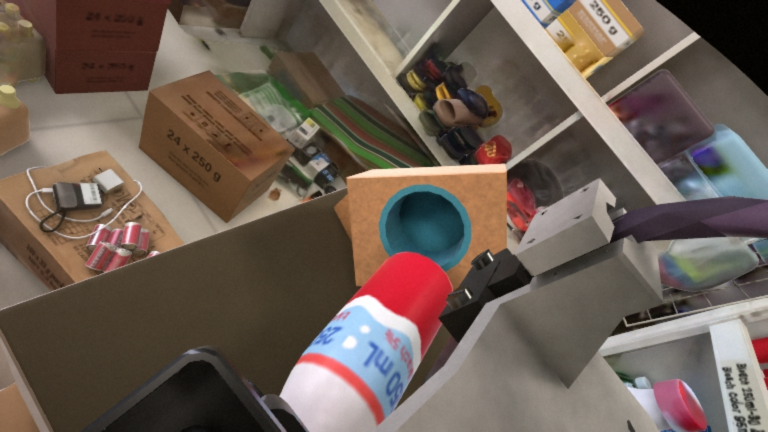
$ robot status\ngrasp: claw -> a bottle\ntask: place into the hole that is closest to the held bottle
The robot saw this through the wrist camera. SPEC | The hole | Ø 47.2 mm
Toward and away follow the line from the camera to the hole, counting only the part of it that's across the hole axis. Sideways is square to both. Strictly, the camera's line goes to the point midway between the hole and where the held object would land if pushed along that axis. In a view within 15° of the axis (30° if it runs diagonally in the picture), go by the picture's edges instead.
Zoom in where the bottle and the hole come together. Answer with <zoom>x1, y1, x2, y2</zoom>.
<zoom>240, 92, 580, 432</zoom>
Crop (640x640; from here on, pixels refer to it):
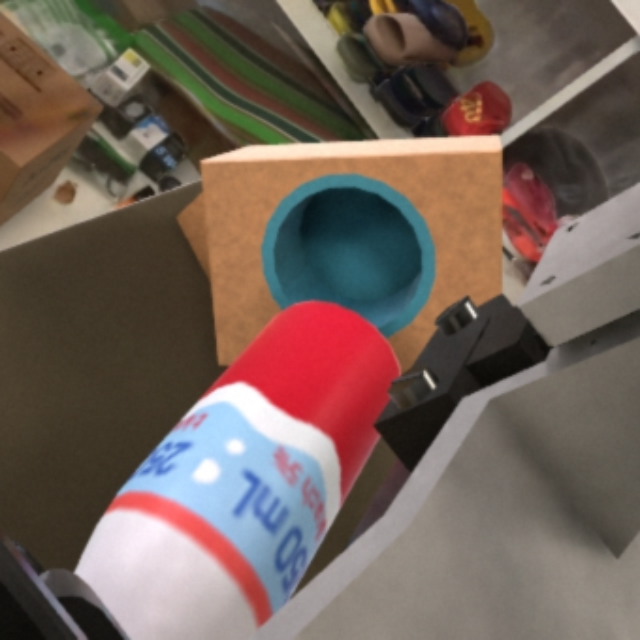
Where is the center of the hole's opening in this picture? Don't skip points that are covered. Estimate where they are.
(345, 261)
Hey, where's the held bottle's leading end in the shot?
(336, 357)
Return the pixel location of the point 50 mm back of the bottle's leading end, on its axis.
(254, 471)
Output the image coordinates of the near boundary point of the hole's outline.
(383, 197)
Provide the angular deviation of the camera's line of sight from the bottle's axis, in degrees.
46°
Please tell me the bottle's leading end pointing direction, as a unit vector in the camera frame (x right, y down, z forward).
[0.49, -0.45, 0.74]
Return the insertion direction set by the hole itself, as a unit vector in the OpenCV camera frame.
[0.29, -0.22, 0.93]
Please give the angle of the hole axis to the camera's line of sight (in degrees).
18°
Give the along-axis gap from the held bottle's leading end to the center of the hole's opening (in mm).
10 mm
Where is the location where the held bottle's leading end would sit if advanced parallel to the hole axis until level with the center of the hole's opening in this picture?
(342, 346)
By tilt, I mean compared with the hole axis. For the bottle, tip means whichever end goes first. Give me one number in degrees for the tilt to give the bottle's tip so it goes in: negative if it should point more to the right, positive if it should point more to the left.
+4°
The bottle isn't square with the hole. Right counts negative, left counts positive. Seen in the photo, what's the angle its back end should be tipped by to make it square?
-4°
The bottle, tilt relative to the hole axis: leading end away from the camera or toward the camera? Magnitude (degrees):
toward, 21°
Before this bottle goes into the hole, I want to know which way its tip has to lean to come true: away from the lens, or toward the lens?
Away from the lens
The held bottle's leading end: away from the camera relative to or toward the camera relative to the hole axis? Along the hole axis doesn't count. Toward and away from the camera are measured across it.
away
